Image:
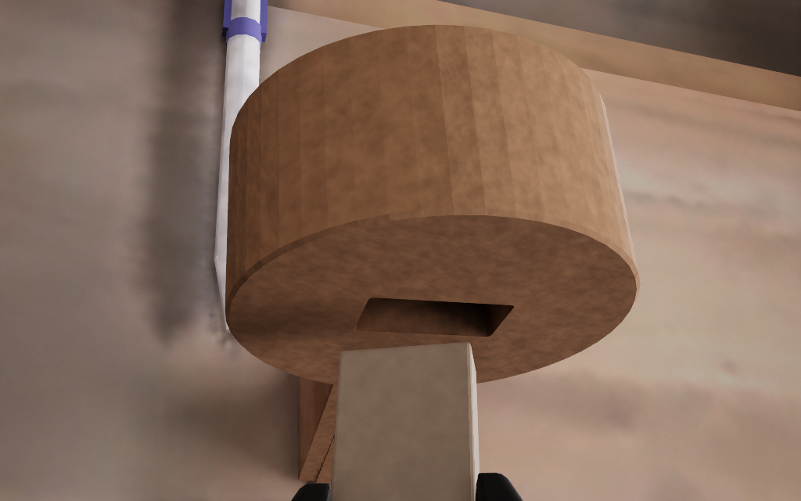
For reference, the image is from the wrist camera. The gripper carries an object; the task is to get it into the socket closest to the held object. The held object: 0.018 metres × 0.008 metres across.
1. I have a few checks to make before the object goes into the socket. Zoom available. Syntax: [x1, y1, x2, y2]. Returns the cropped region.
[240, 161, 580, 501]
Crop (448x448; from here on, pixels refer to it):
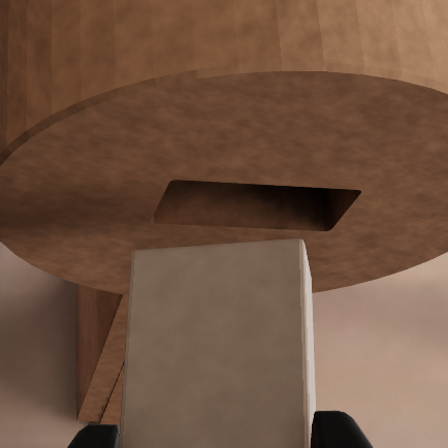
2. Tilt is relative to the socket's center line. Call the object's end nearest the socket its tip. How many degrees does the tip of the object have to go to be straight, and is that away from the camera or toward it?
10°, toward the camera
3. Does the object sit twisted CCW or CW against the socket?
It sits twisted 23° CCW.
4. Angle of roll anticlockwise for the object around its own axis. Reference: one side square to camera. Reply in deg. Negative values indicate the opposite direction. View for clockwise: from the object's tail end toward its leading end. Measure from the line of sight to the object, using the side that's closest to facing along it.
9
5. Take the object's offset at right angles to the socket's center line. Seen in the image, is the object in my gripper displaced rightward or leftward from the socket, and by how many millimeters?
Leftward, 4 mm
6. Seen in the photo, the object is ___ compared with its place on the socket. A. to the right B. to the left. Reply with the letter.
B
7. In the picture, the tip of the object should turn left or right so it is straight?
left
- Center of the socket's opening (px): [254, 206]
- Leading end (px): [222, 262]
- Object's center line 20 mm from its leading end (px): [219, 442]
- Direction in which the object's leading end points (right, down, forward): [0.02, -0.78, 0.62]
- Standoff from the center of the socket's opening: 6 mm
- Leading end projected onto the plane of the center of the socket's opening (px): [218, 207]
